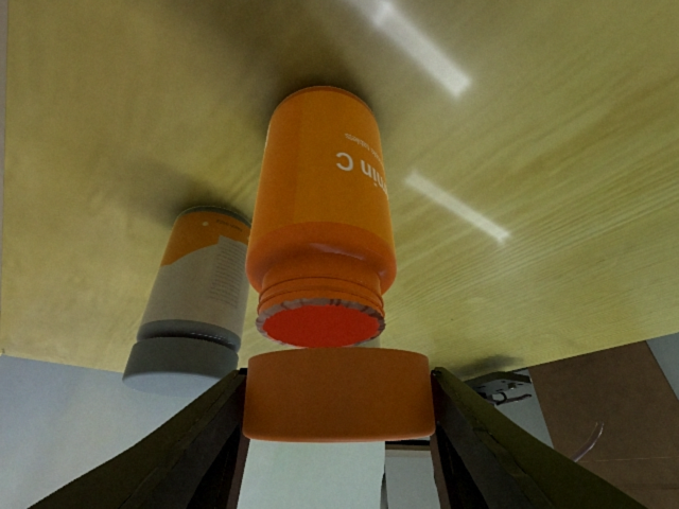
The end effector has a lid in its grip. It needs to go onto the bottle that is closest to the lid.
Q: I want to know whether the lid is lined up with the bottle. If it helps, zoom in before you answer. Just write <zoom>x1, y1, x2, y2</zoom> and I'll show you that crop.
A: <zoom>160, 179, 490, 509</zoom>
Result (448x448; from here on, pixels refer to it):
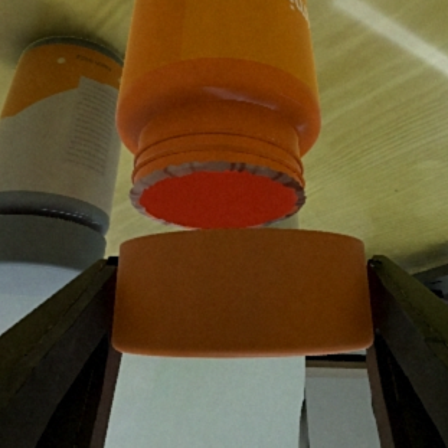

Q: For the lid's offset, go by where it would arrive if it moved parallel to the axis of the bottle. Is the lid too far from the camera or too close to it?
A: Too close to the camera, by 3.0 mm.

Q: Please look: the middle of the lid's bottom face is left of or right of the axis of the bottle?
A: Right

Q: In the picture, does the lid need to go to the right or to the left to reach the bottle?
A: It needs to go to the left.
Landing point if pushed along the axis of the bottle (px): [241, 199]
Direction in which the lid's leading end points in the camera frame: [-0.01, -0.91, 0.42]
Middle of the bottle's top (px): [218, 204]

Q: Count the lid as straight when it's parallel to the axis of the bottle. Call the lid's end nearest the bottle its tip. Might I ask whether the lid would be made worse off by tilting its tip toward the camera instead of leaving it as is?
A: Yes
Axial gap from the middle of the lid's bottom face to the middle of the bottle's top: 10.7 mm

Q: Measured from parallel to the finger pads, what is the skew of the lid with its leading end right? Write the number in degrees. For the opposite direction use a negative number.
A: -1
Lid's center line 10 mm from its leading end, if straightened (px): [242, 297]
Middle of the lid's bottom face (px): [242, 247]
